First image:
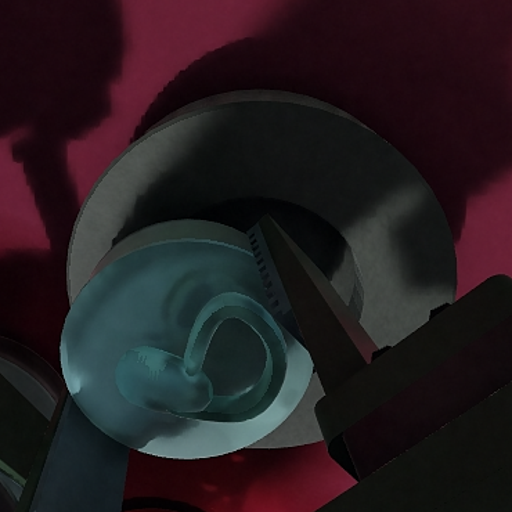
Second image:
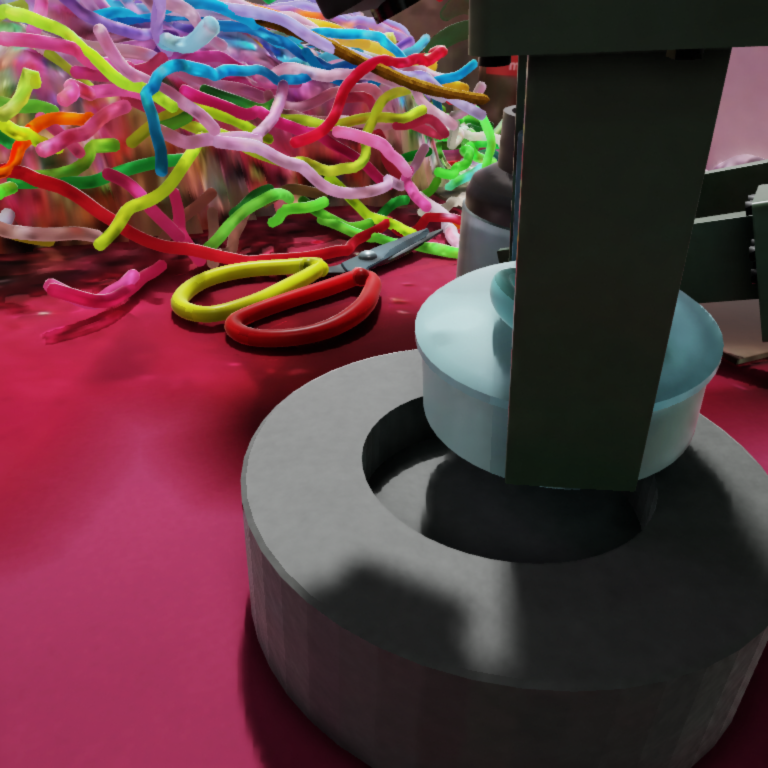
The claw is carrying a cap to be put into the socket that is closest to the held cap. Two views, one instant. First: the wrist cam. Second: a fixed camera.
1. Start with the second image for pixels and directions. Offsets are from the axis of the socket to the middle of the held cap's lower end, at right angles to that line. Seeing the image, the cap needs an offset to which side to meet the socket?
The left

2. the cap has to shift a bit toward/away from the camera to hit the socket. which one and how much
toward, 18 mm

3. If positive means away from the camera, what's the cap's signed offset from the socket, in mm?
+18 mm

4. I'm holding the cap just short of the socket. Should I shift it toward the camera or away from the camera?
I should shift it toward the camera.

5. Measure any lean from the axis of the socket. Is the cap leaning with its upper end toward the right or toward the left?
Its upper end is leaning toward the left.

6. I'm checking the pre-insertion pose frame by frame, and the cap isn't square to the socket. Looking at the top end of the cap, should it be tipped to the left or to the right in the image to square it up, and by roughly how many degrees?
To the right, about 3°

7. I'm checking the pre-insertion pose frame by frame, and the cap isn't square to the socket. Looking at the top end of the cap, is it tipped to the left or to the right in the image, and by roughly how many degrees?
To the left, about 3°

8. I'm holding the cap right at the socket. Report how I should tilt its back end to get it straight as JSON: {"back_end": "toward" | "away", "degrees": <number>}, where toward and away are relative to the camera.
{"back_end": "away", "degrees": 6}

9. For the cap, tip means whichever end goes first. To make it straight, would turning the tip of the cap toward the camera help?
Yes

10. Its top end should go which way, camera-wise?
Away from the camera.
